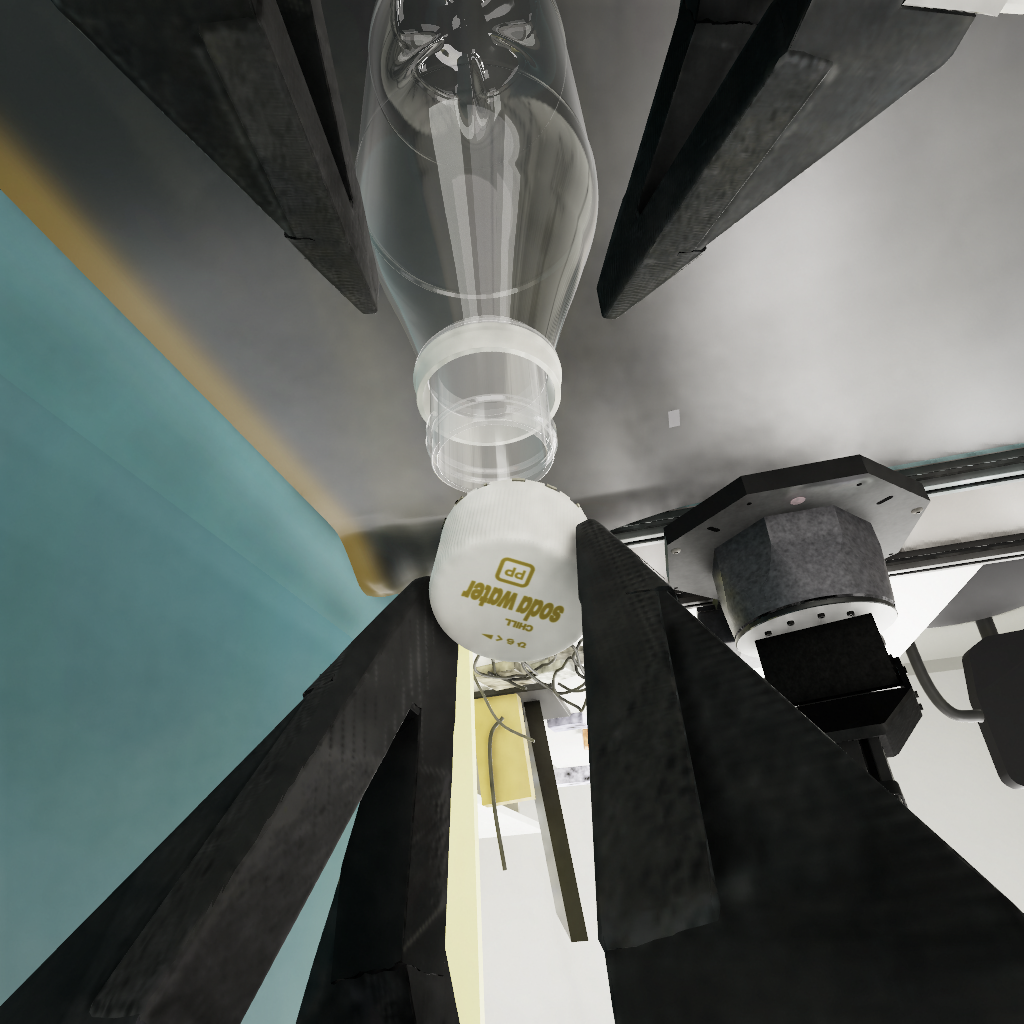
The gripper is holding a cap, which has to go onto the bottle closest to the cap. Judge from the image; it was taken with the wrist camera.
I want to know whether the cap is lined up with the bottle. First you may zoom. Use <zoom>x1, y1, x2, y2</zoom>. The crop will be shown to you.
<zoom>330, 300, 710, 680</zoom>
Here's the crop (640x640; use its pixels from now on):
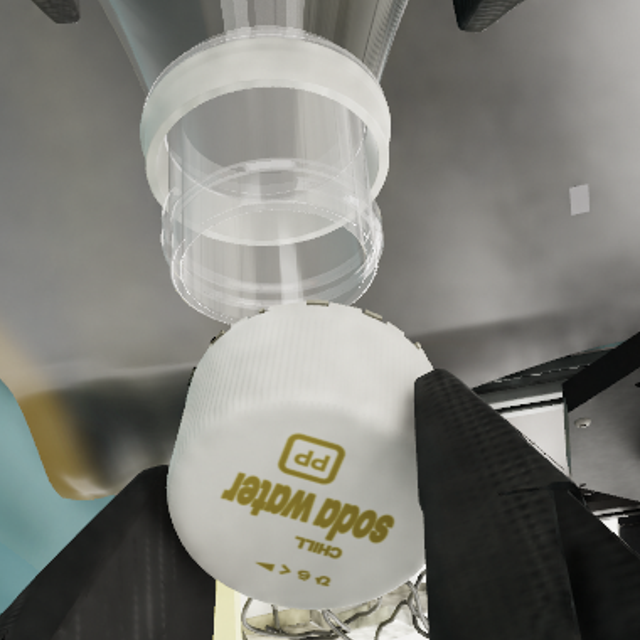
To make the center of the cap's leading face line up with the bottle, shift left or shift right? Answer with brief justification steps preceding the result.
Leading end at (316, 411), bottle at (274, 271)
Gap along the axis ≈ 13.6 mm
Pushed straight on, it lands at (308, 316)
Its miss has a component of 30.7 px right
Scale that way ≈ 8.25 px/mm
Offset = 30.7 / 8.25 = 3.7 mm
Answer: Left
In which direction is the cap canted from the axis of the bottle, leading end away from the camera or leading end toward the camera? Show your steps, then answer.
If it were straight, the cap would be seen about 61° from end-on
It's seen about 36° from end-on
Its back end leans 61 - 36 = 25° toward the camera, so its leading end points away from the camera
Answer: Away
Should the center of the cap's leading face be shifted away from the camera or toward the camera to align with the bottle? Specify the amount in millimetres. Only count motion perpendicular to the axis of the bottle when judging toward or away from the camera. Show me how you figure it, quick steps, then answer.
Leading end at (316, 411), bottle at (274, 271)
Gap along the axis ≈ 13.6 mm
Pushed straight on, it lands at (308, 316)
Its miss has a component of 46.9 px away from the camera
Scale that way ≈ 4.81 px/mm
Offset = 46.9 / 4.81 = 9.8 mm
Answer: Toward, 9.8 mm
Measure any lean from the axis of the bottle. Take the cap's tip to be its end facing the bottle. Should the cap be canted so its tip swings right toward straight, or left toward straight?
Left
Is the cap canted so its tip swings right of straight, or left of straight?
Right
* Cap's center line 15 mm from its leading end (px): (307, 494)
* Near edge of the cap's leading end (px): (316, 298)
